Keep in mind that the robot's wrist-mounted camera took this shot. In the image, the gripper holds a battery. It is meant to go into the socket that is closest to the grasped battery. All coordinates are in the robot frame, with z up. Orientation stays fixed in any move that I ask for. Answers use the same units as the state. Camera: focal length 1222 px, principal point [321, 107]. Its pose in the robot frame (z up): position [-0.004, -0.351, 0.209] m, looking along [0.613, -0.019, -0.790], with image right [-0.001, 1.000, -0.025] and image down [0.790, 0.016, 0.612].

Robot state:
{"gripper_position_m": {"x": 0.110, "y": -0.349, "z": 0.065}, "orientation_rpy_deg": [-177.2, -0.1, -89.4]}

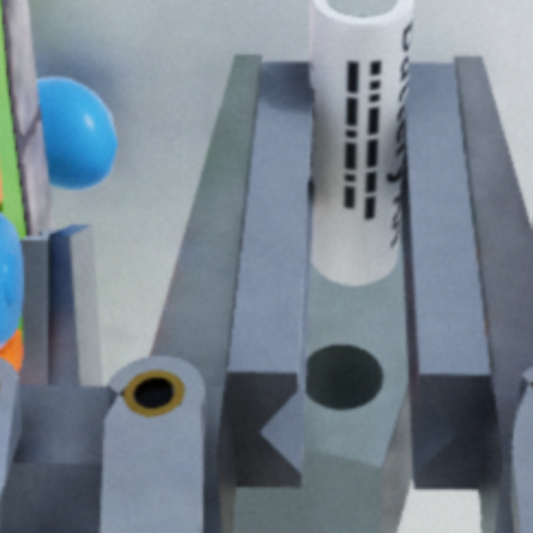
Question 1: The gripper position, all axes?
{"x": 0.110, "y": -0.349, "z": 0.065}
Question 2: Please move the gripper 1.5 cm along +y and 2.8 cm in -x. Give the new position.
{"x": 0.082, "y": -0.334, "z": 0.065}
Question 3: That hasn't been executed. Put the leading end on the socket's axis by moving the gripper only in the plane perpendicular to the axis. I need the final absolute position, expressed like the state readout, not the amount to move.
{"x": 0.110, "y": -0.351, "z": 0.060}
